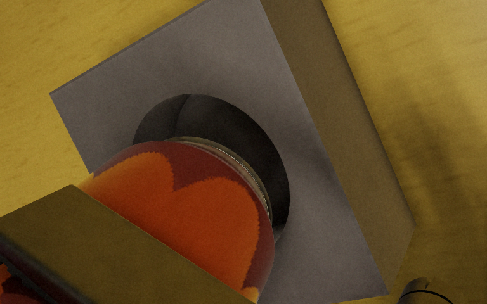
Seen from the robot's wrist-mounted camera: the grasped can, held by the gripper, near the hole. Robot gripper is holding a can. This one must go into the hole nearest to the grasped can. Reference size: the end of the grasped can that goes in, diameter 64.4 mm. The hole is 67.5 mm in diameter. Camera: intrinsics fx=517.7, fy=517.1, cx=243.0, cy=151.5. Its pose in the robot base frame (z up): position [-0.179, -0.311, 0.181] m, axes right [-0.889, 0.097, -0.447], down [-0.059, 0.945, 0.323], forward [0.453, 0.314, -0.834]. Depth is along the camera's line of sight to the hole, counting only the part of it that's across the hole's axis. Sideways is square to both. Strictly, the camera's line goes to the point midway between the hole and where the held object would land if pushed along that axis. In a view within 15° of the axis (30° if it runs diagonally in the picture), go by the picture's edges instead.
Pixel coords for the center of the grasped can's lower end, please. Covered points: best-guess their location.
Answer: (200, 205)

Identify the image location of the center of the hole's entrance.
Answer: (204, 183)

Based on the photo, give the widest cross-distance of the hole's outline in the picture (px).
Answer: 183

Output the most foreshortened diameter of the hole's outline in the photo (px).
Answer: 143

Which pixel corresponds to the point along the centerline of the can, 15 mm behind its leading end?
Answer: (181, 228)

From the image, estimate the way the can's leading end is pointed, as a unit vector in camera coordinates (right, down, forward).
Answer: [0.32, -0.41, 0.85]

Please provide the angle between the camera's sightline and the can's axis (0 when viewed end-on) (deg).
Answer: 39

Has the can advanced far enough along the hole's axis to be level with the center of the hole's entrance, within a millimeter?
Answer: No

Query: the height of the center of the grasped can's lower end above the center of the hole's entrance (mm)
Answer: 10.0

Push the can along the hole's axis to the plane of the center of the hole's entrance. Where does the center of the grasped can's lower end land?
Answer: (214, 194)

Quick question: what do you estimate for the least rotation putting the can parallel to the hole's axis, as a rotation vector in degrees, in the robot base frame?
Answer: [5, 7, 0]

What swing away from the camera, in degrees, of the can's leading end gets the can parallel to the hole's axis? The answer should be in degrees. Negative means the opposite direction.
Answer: -3

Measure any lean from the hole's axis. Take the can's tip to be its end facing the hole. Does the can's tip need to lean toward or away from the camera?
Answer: It needs to lean toward the camera.

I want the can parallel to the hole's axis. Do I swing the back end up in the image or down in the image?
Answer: Up

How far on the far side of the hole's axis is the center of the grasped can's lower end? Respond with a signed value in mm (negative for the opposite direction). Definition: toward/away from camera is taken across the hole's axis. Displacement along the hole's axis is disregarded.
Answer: -0.4

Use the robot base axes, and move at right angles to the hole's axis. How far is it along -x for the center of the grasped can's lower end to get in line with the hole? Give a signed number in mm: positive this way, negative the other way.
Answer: -3.5

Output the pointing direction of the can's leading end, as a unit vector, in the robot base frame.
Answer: [0.12, -0.09, -0.99]

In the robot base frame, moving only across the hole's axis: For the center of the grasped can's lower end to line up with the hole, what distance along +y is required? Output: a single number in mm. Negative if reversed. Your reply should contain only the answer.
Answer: -4.1

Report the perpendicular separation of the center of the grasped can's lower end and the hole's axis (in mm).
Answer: 5.4
